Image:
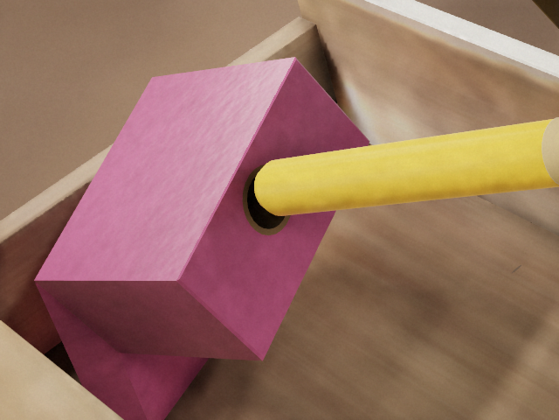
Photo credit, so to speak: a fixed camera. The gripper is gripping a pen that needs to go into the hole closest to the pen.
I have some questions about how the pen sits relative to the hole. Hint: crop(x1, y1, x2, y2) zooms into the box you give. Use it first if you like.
crop(160, 60, 400, 300)
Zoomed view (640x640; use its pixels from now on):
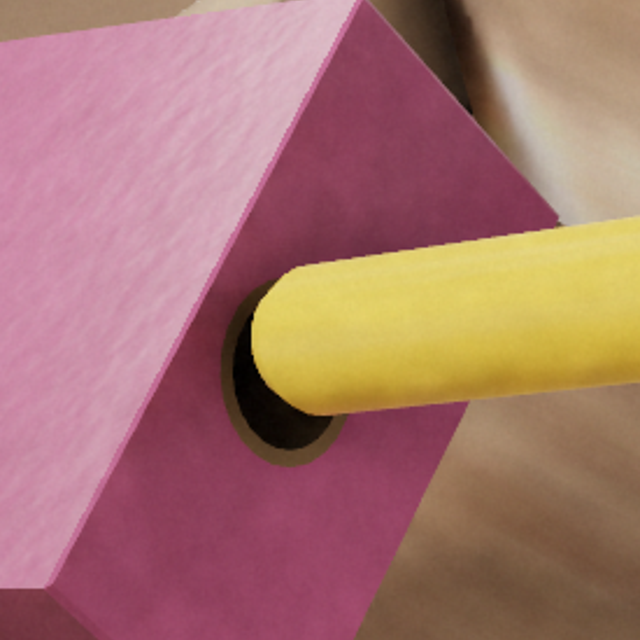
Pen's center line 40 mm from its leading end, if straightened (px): [602, 324]
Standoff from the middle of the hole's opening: 6.9 mm
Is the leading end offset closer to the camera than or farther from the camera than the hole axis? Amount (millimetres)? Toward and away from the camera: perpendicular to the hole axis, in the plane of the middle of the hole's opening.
Closer, 5.7 mm
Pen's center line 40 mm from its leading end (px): [589, 301]
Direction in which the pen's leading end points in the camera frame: [-0.67, 0.08, 0.74]
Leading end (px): [295, 341]
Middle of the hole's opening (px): [289, 372]
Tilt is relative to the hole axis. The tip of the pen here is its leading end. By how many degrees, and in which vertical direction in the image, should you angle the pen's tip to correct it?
3° up
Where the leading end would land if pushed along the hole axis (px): [246, 344]
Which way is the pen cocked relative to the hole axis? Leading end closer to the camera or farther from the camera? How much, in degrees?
Farther, 2°
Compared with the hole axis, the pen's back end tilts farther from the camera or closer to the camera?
Closer
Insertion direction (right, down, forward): [-0.70, 0.03, 0.71]
